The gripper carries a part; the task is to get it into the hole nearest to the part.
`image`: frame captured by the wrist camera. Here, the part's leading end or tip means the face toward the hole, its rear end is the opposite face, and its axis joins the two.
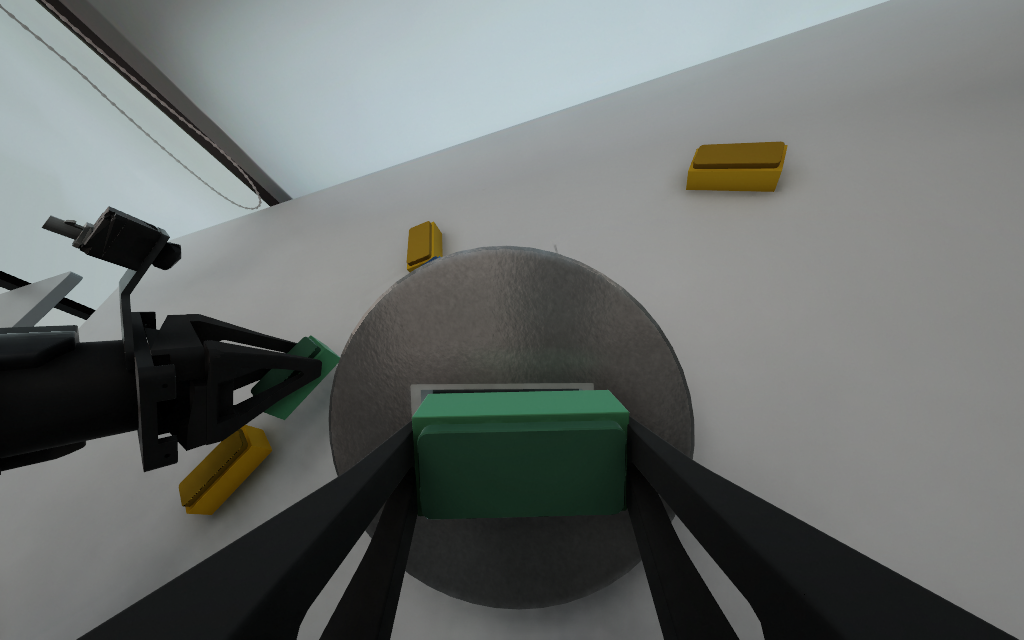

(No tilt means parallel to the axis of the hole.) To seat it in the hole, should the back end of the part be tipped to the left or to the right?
left

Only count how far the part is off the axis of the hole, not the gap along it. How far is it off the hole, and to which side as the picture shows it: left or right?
7.1 mm to the right

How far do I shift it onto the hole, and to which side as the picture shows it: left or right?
7.1 mm to the left

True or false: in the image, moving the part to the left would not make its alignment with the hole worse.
True

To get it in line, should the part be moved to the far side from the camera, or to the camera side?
To the far side from the camera, 8.6 mm.

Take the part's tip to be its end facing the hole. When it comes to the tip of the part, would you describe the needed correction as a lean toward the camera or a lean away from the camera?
Away

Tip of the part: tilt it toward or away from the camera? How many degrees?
Away, 3°
